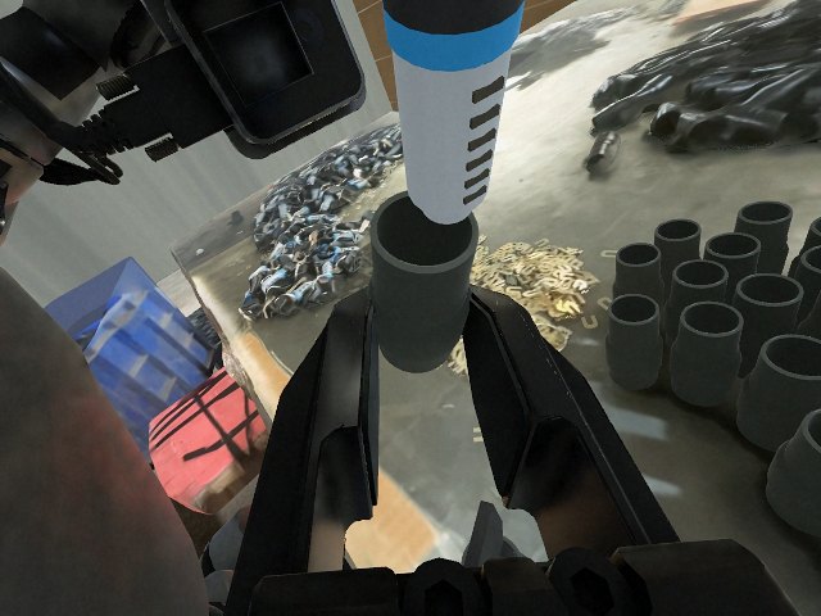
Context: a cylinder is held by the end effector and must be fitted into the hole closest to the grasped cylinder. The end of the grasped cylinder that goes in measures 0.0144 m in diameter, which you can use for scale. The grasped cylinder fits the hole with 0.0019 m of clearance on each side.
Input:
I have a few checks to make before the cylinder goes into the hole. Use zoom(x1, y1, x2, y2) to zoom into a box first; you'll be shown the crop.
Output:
zoom(260, 50, 690, 480)
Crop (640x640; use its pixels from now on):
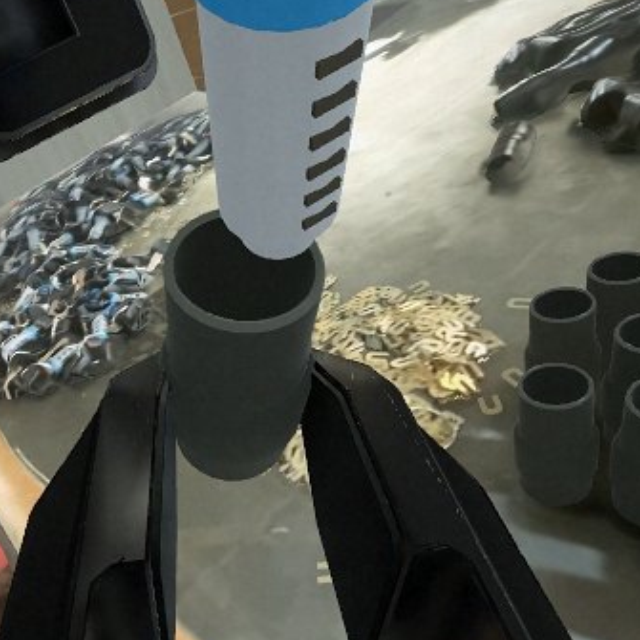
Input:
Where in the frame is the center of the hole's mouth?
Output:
(244, 261)
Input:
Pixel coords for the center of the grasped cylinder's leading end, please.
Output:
(277, 227)
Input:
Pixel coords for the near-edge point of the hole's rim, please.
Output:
(236, 319)
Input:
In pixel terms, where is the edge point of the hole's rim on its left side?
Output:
(172, 253)
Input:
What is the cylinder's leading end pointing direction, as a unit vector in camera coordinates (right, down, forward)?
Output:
[0.07, 0.42, 0.91]
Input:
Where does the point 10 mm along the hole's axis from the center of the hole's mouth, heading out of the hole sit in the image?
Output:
(250, 199)
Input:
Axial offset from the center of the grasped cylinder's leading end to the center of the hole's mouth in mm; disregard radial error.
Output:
1.8 mm
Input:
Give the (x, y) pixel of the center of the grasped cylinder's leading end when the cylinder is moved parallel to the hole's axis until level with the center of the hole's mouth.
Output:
(276, 237)
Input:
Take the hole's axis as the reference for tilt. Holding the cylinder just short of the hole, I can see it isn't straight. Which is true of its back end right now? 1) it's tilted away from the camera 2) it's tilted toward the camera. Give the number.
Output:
2
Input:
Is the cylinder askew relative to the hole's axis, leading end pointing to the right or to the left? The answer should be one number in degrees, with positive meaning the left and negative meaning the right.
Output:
-5
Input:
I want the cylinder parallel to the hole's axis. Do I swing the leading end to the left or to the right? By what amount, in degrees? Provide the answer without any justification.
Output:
5° left
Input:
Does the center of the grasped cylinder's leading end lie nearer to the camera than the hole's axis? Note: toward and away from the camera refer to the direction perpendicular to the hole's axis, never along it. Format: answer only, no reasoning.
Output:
No
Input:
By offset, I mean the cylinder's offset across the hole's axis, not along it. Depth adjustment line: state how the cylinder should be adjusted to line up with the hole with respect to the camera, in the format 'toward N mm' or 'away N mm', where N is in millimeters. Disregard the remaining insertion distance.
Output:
toward 4.6 mm
